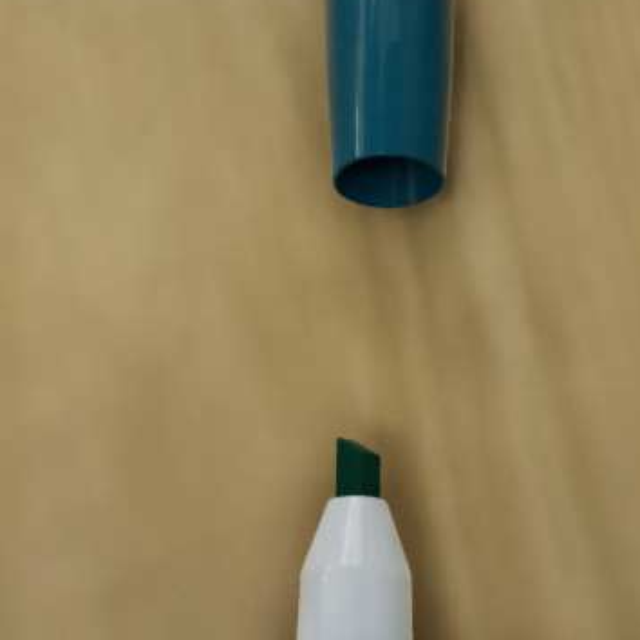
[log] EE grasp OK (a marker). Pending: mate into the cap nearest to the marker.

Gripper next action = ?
Move the marker 0.40 cm right and 0.35 cm farther from the camera. Then push it straight in.
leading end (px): [353, 436]
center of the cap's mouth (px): [388, 182]
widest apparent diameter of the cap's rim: 106 px
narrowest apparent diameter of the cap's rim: 51 px
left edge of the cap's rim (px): [335, 182]
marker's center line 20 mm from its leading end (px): [350, 614]
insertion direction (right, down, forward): [0.00, -0.99, 0.17]
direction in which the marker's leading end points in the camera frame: [0.02, -0.98, 0.19]
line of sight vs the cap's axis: 63 degrees

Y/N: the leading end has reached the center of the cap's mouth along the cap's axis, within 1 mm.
no
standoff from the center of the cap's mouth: 3.27 cm
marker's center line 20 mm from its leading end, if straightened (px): [352, 614]
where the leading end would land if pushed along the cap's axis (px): [355, 168]
